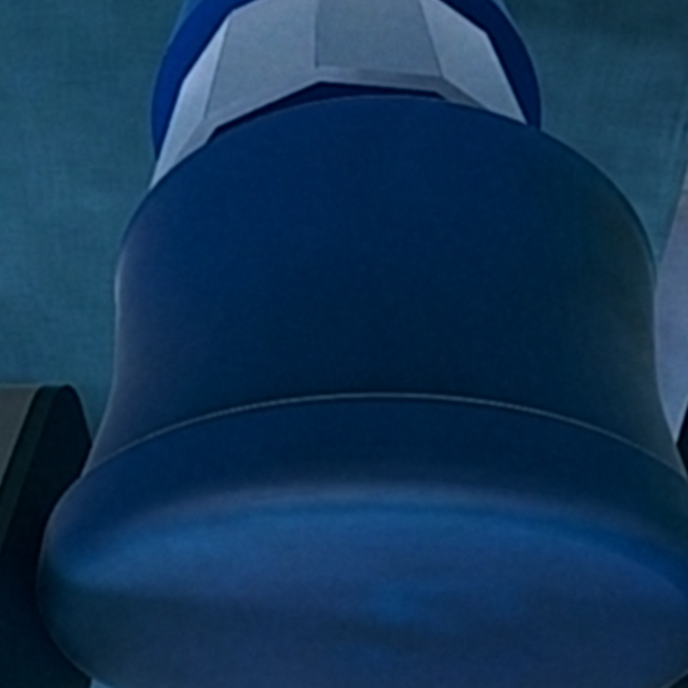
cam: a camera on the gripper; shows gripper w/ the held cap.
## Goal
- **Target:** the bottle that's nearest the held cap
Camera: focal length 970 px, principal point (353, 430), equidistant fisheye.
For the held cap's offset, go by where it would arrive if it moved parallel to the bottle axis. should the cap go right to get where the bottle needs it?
no
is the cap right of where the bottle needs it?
yes
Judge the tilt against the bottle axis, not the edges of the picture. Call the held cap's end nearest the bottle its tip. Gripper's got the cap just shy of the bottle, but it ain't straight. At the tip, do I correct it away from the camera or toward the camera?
Away
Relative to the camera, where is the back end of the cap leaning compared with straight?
Away from the camera
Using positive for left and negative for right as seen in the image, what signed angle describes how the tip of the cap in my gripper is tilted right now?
-4°
